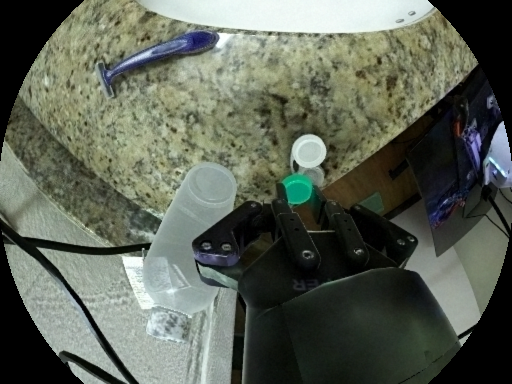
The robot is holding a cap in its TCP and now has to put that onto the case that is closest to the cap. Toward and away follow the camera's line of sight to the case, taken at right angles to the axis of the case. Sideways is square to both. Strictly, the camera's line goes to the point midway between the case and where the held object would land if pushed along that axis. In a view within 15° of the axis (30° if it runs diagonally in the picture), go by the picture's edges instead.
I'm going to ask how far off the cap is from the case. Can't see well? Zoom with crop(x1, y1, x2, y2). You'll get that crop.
crop(220, 110, 330, 220)
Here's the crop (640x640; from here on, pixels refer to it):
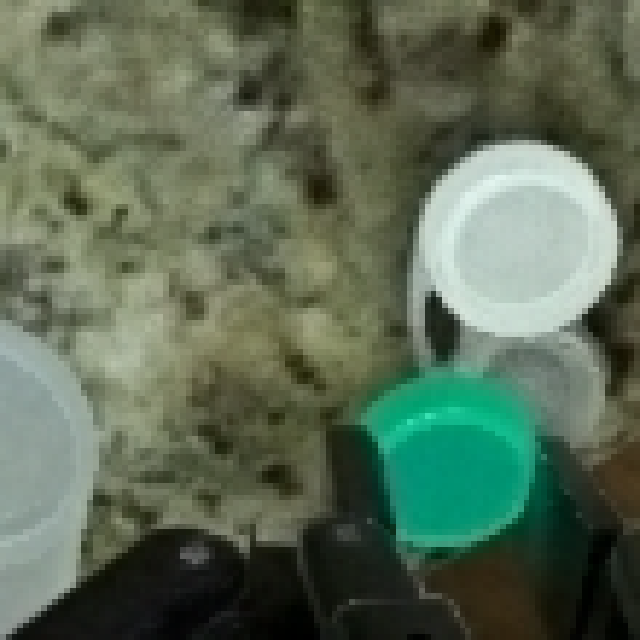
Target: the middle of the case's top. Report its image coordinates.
(530, 408)
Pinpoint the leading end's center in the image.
(442, 449)
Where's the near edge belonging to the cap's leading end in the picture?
(417, 377)
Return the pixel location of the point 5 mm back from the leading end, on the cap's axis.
(446, 469)
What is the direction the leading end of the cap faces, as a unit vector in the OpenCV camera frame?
[0.04, -0.66, 0.75]
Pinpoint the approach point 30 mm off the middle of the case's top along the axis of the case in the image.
(571, 526)
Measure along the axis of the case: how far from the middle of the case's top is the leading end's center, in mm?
9.2 mm
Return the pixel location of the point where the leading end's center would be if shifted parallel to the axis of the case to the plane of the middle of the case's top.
(434, 415)
